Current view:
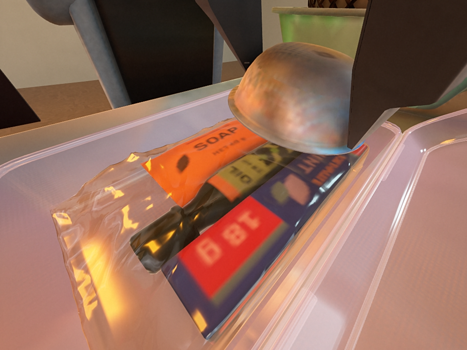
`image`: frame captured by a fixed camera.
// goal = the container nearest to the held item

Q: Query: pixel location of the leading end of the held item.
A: (295,109)

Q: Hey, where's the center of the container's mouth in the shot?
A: (230,143)

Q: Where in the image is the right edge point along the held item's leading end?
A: (362,124)

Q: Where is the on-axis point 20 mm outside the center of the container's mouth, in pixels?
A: (230,99)

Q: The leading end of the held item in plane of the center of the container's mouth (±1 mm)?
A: no

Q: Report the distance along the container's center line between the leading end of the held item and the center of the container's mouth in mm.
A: 14 mm

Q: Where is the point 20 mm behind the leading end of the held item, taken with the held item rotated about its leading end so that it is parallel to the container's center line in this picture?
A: (309,52)

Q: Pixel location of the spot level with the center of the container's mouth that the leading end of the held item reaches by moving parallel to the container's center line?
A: (287,138)

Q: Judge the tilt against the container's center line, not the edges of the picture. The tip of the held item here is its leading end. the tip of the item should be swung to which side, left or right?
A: right

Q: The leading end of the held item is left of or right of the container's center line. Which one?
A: right

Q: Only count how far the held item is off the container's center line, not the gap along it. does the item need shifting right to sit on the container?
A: no

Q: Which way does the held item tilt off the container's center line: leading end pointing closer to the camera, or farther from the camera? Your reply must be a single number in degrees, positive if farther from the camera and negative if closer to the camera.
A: 3.1

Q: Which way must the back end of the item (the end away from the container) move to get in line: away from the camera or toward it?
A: Away from the camera

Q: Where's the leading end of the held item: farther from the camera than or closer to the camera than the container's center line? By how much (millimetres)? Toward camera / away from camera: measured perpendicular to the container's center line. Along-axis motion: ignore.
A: farther, 10 mm
